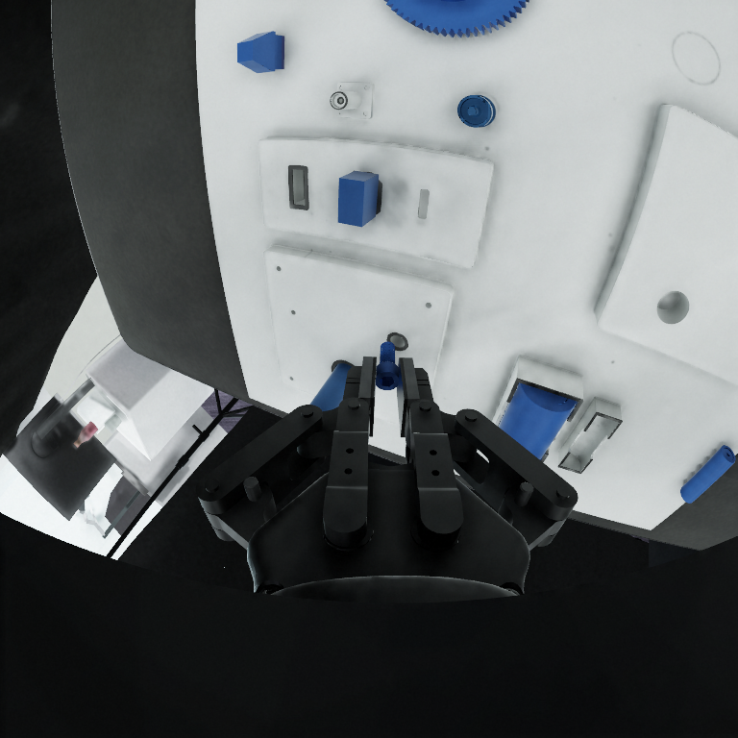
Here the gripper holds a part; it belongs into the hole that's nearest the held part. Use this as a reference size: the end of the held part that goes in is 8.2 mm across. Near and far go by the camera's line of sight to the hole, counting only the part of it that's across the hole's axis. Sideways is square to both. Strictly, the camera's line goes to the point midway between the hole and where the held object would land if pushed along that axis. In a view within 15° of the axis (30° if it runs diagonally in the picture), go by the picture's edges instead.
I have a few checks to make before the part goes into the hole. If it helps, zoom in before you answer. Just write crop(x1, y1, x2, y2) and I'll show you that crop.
crop(330, 300, 430, 400)
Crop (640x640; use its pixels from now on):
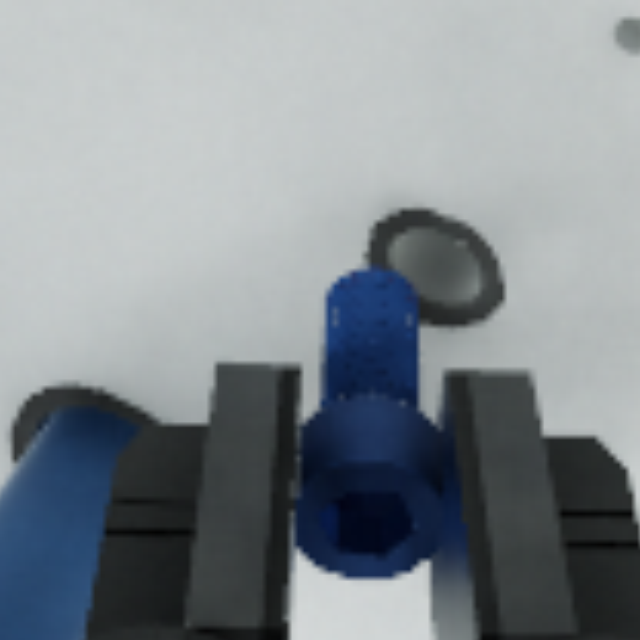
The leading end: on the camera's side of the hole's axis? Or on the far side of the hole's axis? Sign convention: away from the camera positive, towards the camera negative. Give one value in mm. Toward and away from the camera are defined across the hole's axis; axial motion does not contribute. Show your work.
Leading end at (371, 300), hole at (434, 270)
Gap along the axis ≈ 5.6 mm
Pushed straight in, it lands at (393, 264)
Its miss has a component of 16.2 px away from the camera
Scale that way ≈ 8.55 px/mm
Offset = 16.2 / 8.55 = 1.9 mm
Answer: 1.9
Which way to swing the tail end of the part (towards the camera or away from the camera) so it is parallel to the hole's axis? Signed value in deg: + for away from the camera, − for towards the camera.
9
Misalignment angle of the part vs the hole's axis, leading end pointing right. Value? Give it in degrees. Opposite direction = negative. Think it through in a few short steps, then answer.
Leading end at (371, 300)
20 mm back along its center line: (368, 451)
If it were straight, that would be at (285, 442)
The difference has a component of 75.7 px right
At about 12.4 px/mm, that's 75.7 / 12.4 = 6.1 mm
Its tail end leans asin(6.1 / 20) = 18° that way, so its leading end points left
Answer: -18
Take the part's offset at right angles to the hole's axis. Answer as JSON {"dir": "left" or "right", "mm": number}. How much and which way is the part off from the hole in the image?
{"dir": "left", "mm": 3.3}
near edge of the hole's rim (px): (454, 237)
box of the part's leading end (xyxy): [324, 263, 418, 337]
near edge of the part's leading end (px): (389, 265)
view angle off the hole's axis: 41 degrees
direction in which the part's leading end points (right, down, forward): [0.05, -0.65, 0.76]
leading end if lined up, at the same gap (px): (412, 306)
